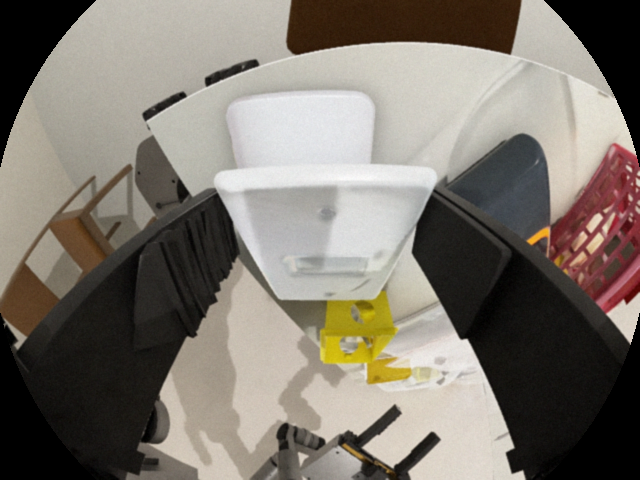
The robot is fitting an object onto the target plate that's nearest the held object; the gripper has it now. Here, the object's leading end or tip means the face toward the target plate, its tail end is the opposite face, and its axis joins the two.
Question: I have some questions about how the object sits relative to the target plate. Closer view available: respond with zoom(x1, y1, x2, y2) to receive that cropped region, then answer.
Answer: zoom(160, 0, 510, 350)
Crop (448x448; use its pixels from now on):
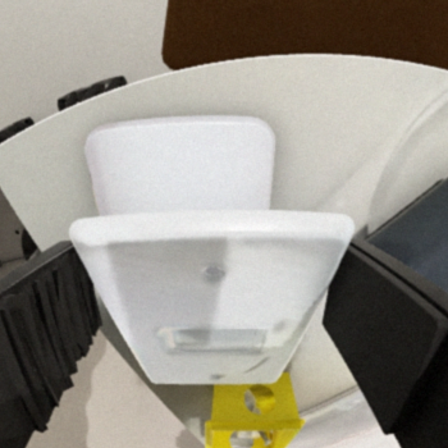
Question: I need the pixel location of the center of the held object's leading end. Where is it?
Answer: (213, 327)
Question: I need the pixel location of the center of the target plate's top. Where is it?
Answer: (184, 259)
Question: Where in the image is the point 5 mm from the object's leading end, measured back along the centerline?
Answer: (213, 339)
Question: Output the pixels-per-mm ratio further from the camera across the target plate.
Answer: 1.9
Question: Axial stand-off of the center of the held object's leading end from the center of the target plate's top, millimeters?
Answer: 28 mm
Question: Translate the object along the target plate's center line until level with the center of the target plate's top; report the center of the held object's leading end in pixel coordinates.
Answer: (213, 279)
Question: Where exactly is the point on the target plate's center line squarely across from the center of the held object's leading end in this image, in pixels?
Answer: (178, 306)
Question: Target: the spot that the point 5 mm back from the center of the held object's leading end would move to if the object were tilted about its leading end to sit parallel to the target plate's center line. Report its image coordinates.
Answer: (213, 337)
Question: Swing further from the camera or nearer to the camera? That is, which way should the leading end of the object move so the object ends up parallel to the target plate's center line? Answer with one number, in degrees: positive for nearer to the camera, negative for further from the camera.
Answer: -11.4
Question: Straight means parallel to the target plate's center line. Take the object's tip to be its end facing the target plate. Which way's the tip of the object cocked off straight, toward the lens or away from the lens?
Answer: Toward
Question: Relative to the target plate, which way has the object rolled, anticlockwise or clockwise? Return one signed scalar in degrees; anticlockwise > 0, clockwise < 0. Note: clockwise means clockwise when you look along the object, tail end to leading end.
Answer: 0.4
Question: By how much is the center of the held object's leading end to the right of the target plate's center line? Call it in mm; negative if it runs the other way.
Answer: 13
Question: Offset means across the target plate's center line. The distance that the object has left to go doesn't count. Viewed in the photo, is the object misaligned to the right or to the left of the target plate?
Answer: Right
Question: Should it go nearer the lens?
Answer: Yes
